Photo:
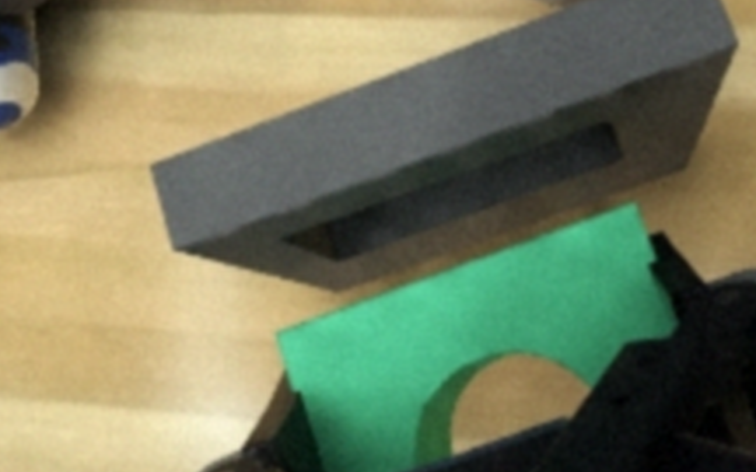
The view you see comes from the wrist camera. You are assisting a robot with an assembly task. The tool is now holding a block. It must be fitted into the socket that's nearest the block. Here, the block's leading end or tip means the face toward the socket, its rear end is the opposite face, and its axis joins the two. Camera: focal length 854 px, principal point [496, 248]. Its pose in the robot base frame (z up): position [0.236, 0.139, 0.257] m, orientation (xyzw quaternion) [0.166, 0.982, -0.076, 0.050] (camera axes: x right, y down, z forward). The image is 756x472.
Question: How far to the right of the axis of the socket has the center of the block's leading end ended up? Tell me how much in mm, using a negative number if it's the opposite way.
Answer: -5.5
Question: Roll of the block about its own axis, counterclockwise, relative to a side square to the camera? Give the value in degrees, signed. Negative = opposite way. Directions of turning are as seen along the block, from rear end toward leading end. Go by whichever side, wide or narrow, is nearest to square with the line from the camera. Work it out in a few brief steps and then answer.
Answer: Across its leading end, its midline runs from [306, 333] to [633, 215]
Square to the camera, that would run from [299, 332] to [631, 219]
So it's rolled about 8° counterclockwise
Answer: +8
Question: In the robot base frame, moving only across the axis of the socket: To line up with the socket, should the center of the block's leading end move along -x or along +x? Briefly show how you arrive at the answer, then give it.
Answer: Move right ≈ 5.5 mm, along [-0.99, 0.00, -0.10]
Move to the far side ≈ 16.5 mm, along [0.10, 0.00, -0.99]
x: 5.5 × -0.99 + 16.5 × 0.1 = -3.8 mm
Answer: -x
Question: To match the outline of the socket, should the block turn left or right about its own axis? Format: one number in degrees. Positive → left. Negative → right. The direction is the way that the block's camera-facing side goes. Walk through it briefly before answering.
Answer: Across its leading end, its midline runs from [306, 333] to [633, 215]
Matched to the socket, that would run from [305, 333] to [633, 215]
So it's rolled about 1° left
Answer: -1
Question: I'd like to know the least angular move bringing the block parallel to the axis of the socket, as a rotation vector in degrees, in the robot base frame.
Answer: [1, 0, 0]
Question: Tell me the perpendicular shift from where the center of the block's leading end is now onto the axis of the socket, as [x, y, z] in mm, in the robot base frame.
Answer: [-3.8, 0.0, -16.9]
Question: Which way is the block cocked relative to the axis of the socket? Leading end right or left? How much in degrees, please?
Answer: 0°
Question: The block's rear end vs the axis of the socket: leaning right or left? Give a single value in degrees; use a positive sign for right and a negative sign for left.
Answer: 0
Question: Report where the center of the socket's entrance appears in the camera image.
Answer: [466, 195]
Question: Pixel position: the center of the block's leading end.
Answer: [466, 275]
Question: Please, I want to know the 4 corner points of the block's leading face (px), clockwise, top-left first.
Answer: [272, 332], [635, 200], [631, 227], [333, 334]
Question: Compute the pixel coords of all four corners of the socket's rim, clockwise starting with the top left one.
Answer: [277, 239], [628, 111], [624, 159], [338, 262]
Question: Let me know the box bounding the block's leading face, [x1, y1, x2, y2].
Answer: [272, 200, 635, 334]
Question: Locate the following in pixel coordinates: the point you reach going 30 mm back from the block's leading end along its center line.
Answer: [513, 413]
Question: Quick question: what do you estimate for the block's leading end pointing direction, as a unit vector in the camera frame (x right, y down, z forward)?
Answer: [-0.33, -0.93, 0.15]
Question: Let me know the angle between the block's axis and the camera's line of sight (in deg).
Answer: 82°
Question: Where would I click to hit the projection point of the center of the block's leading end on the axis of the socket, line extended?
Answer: [494, 277]
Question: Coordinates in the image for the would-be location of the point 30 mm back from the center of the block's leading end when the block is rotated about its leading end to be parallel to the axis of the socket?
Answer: [512, 413]
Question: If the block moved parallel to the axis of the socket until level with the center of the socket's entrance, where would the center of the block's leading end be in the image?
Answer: [436, 186]
